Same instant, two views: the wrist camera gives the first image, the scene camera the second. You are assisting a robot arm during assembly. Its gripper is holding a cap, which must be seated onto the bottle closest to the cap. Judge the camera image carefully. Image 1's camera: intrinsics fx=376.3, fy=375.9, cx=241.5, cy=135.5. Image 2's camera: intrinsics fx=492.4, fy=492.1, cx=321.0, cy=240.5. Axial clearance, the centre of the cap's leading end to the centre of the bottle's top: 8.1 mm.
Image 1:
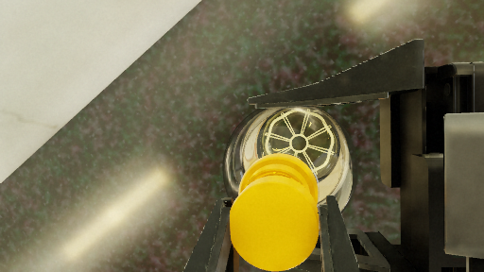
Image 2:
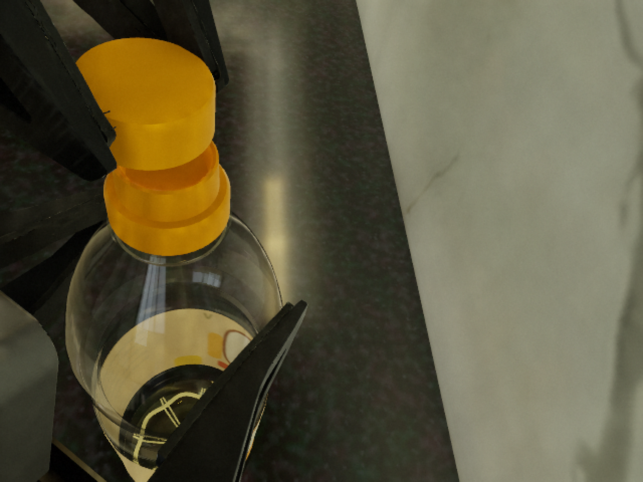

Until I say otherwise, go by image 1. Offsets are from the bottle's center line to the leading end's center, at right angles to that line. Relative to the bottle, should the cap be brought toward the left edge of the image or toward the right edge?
It should be brought toward the left edge.

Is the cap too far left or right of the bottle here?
right
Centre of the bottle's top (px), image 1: (274, 202)
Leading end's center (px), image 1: (275, 217)
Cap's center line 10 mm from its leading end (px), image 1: (273, 225)
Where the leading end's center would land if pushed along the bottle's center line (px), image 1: (277, 211)
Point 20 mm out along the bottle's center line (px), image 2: (160, 85)
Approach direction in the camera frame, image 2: [-0.19, 0.58, 0.79]

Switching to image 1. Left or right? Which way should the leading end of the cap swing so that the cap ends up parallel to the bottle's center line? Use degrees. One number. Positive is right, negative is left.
0
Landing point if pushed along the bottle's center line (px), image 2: (152, 149)
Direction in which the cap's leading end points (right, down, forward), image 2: [-0.20, 0.57, 0.80]
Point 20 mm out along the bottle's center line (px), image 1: (268, 216)

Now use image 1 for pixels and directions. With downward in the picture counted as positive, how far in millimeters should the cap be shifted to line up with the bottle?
-3.3 mm
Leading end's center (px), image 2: (149, 123)
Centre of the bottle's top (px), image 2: (165, 154)
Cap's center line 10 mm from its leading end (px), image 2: (145, 87)
